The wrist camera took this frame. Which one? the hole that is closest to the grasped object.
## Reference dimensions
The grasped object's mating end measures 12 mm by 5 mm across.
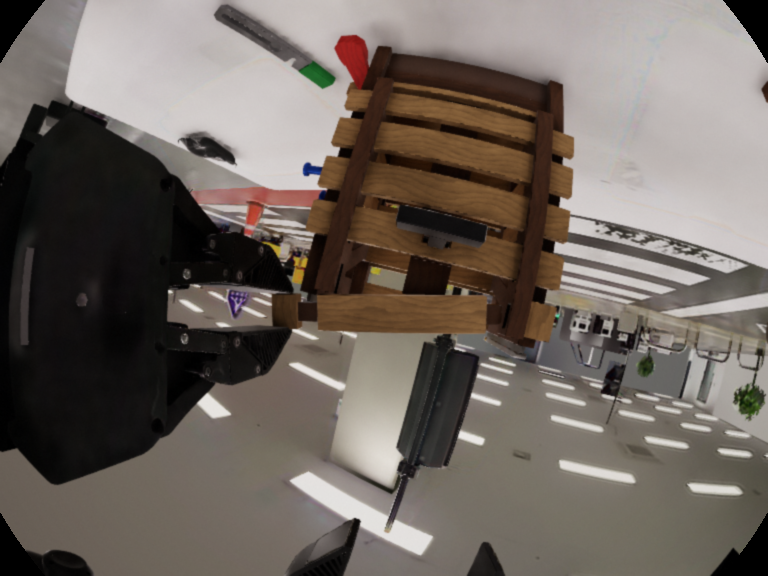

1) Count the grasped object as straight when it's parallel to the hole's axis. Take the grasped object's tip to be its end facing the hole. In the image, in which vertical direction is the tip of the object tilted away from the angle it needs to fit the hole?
Up
